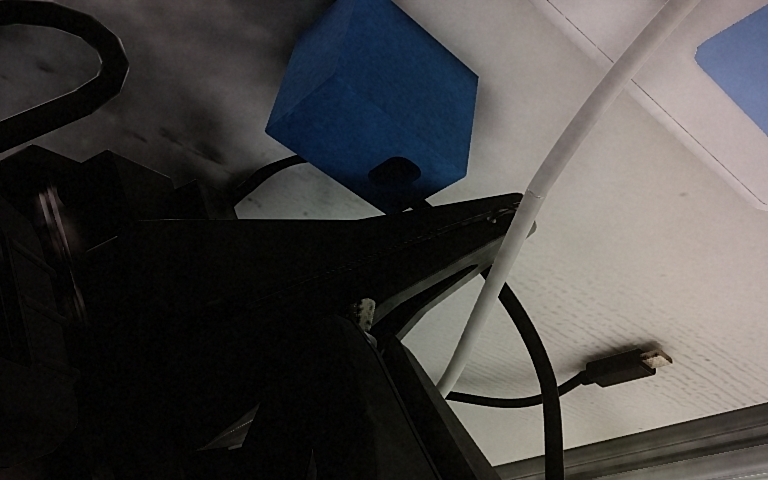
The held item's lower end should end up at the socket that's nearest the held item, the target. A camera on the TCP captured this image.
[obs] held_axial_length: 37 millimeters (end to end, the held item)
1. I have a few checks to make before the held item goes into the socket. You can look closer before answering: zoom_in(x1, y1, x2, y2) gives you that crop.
zoom_in(190, 80, 480, 370)
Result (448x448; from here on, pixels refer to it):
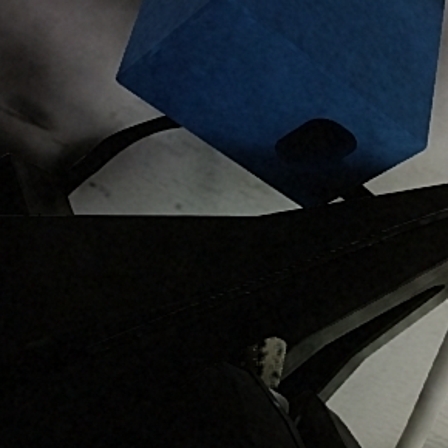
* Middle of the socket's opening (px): [315, 146]
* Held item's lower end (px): [259, 349]
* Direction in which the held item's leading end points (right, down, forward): [0.17, -0.80, 0.57]
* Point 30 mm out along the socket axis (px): [275, 343]
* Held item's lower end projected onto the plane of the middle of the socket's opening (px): [304, 133]

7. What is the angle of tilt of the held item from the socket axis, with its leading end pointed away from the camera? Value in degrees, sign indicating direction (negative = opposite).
0

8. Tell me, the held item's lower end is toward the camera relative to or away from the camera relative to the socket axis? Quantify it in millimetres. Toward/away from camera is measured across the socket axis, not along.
Toward, 2 mm

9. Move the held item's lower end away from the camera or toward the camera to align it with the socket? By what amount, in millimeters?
Away, 2 mm
